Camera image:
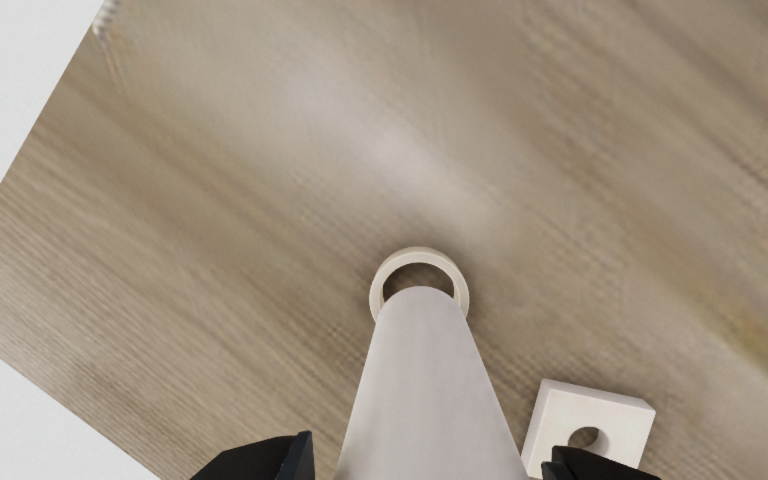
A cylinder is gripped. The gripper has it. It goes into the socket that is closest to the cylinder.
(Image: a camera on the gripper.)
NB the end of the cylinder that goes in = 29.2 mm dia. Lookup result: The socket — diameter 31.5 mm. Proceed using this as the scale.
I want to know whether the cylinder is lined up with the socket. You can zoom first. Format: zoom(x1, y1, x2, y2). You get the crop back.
zoom(240, 120, 600, 480)
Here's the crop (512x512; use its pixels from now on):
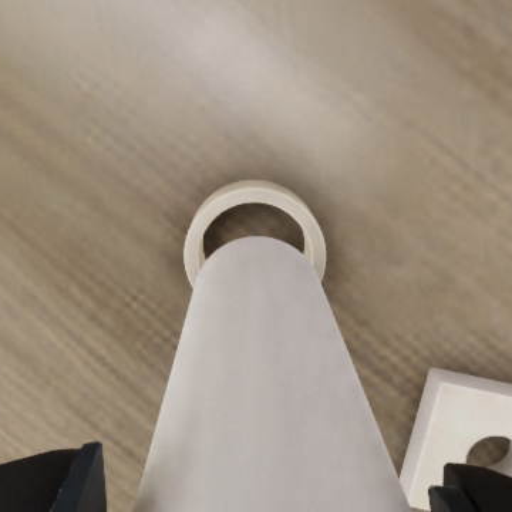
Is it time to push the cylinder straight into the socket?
Yes. It's lined up and straight, so guide it straight in.
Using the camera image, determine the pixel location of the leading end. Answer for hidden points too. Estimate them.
(257, 297)
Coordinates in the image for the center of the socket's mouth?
(254, 258)
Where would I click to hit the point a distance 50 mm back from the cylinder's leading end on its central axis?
(267, 447)
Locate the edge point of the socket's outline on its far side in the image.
(259, 312)
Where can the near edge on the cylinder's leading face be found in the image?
(252, 236)
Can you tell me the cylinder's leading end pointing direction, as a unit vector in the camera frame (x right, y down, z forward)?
[0.08, -0.14, 0.99]
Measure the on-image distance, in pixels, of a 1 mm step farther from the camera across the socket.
3.4
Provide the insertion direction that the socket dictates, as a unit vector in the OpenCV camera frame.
[0.07, -0.14, 0.99]
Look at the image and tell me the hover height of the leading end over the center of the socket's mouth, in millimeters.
29.4 mm
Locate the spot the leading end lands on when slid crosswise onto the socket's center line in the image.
(257, 297)
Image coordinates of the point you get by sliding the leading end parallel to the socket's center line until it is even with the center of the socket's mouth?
(254, 258)
